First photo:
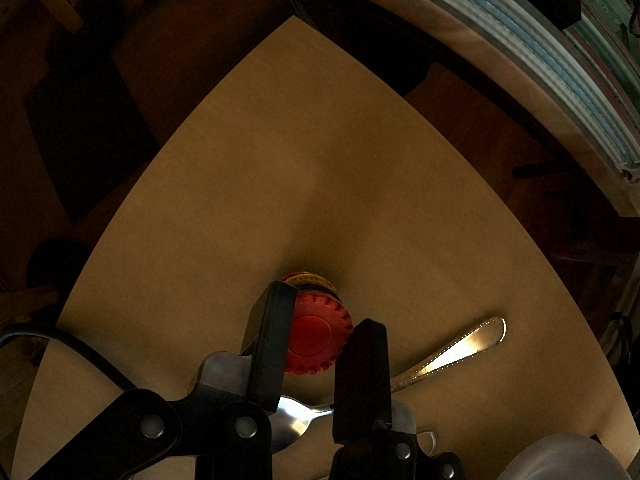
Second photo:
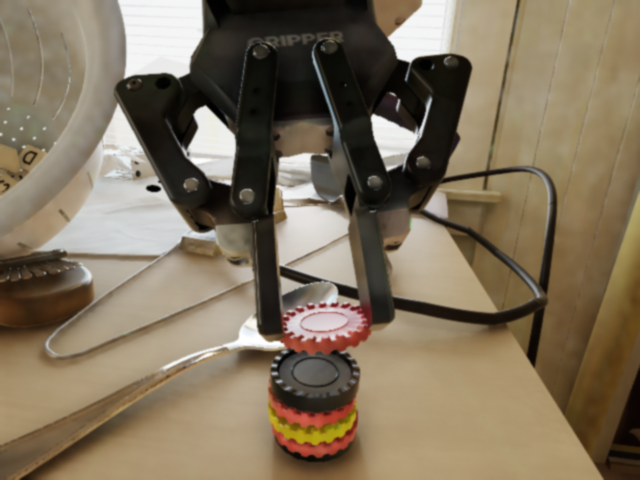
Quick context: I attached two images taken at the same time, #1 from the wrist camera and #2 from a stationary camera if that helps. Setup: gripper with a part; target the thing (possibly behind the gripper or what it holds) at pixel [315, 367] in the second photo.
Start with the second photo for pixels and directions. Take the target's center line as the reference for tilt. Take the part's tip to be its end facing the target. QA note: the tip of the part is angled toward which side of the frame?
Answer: Right

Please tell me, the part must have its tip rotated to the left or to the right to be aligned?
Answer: To the left.

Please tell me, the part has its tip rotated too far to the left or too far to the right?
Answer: Too far to the right.

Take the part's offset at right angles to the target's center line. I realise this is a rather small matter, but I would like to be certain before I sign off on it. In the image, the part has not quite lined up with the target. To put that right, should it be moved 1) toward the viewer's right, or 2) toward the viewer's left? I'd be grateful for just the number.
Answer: 2

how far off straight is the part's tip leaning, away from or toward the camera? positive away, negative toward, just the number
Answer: -6°
